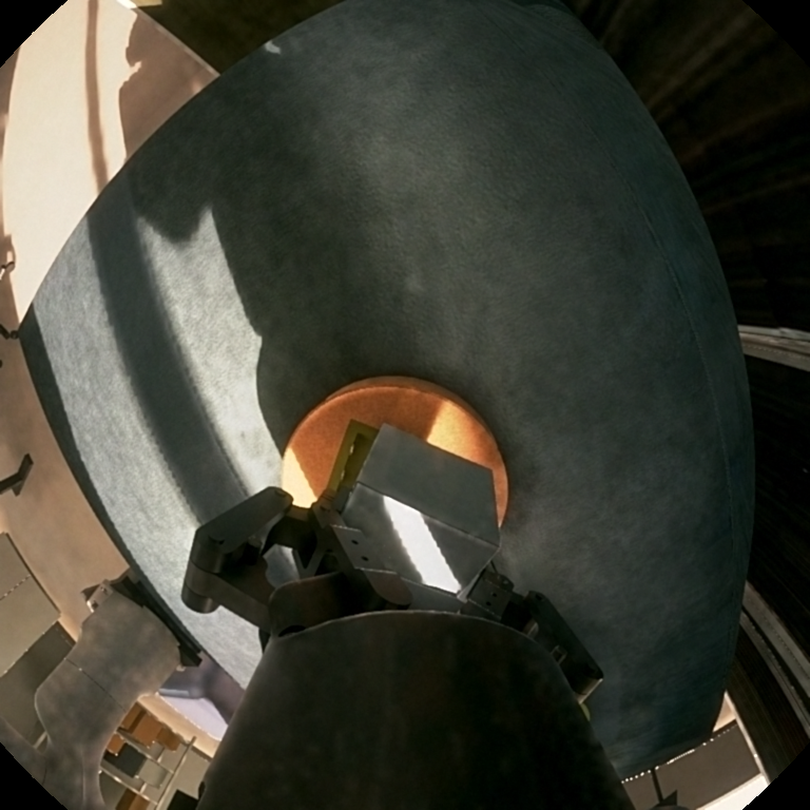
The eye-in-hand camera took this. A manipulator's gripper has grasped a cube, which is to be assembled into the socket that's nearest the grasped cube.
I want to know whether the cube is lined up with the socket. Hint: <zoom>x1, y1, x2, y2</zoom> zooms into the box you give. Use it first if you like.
<zoom>290, 300, 590, 600</zoom>
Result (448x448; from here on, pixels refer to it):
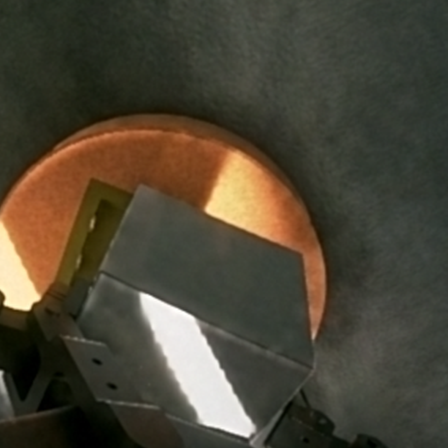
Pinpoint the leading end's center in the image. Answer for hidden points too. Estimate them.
[186, 290]
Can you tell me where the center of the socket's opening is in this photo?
[150, 297]
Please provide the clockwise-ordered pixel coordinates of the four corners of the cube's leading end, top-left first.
[140, 182], [303, 253], [225, 378], [80, 319]
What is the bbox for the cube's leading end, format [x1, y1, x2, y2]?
[80, 182, 303, 378]
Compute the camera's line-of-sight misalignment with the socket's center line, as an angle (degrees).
31
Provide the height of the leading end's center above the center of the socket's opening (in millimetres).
21
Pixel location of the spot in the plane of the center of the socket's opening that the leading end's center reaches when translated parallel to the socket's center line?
[190, 267]
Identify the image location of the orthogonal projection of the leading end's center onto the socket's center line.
[143, 322]
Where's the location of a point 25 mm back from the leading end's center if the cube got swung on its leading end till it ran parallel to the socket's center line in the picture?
[181, 323]
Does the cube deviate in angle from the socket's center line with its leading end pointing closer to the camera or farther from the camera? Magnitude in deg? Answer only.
1° closer
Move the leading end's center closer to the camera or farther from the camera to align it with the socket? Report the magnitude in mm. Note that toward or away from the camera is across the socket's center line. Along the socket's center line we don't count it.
20 mm farther
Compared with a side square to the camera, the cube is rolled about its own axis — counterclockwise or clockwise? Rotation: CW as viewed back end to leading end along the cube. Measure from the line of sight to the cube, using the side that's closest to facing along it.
Clockwise
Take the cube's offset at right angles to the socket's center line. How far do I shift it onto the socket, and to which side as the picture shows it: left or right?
15 mm to the left
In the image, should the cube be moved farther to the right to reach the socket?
No
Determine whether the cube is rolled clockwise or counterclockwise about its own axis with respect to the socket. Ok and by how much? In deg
2° clockwise
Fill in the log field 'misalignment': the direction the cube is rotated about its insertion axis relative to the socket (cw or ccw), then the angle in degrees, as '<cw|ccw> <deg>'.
cw 2
